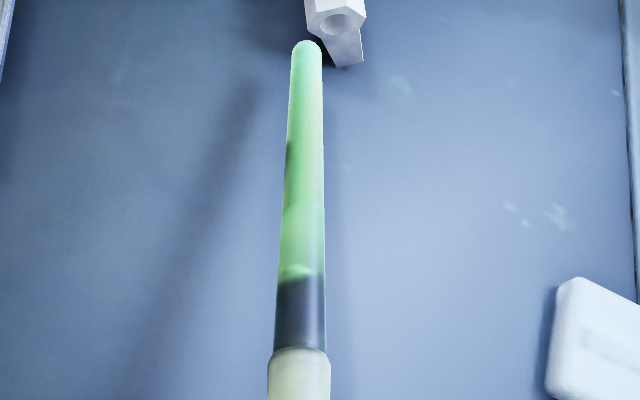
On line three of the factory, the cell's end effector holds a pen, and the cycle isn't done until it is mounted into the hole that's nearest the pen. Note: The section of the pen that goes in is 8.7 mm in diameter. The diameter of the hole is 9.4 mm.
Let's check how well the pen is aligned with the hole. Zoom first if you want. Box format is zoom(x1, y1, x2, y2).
zoom(220, 0, 420, 200)
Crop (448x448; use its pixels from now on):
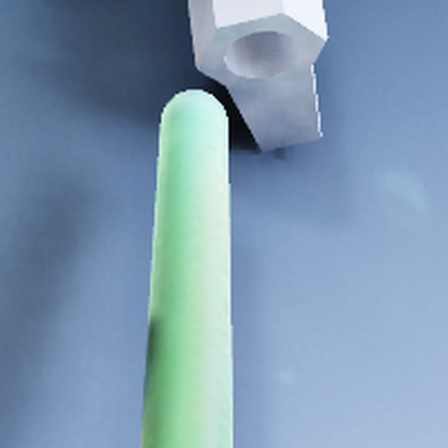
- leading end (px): x=194, y=109
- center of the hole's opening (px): x=261, y=55
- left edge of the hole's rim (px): x=224, y=60
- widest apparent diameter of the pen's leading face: 62 px
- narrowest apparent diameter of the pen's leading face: 50 px
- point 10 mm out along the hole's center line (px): x=271, y=123
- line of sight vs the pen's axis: 38°
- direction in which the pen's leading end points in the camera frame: [0.00, -0.77, 0.64]
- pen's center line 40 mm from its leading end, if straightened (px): x=231, y=410
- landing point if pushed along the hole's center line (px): x=188, y=58
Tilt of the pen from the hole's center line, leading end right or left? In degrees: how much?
right, 5°
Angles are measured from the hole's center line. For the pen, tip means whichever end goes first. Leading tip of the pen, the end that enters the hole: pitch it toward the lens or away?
Toward the lens
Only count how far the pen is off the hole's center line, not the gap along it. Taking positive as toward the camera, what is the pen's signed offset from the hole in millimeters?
+1.4 mm
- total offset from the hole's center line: 9.1 mm
